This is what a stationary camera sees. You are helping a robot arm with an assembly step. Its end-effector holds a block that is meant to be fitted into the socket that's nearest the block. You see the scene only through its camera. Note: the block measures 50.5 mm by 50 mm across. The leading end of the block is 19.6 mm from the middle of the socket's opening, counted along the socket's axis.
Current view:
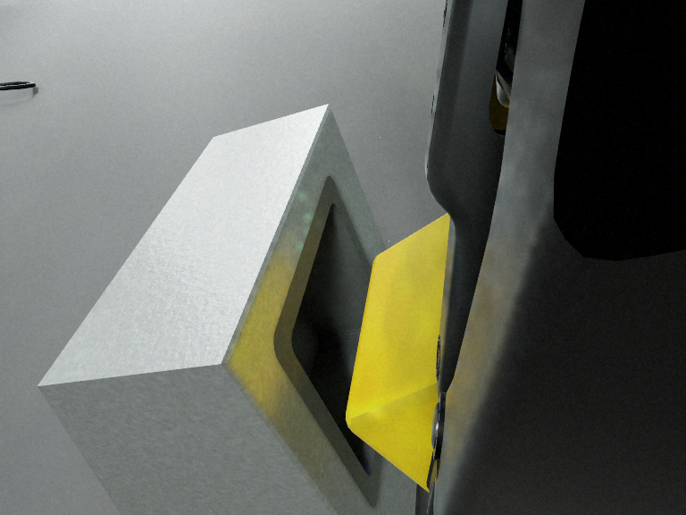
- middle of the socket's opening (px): (351, 335)
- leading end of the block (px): (427, 393)
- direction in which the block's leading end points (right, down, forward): [-0.73, 0.46, 0.51]
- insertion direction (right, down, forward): [-0.93, 0.17, 0.34]
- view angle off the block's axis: 61°
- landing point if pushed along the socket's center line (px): (347, 399)
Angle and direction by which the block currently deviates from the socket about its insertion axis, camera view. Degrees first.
2° clockwise
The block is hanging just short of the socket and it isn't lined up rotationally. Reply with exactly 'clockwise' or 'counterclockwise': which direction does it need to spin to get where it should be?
counterclockwise
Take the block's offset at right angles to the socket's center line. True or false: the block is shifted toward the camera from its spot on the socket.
True
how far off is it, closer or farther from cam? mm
closer, 7.7 mm
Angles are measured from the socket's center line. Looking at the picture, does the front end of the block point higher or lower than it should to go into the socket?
lower
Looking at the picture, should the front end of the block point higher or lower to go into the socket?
higher
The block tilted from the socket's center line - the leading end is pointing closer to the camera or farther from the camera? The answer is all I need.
farther
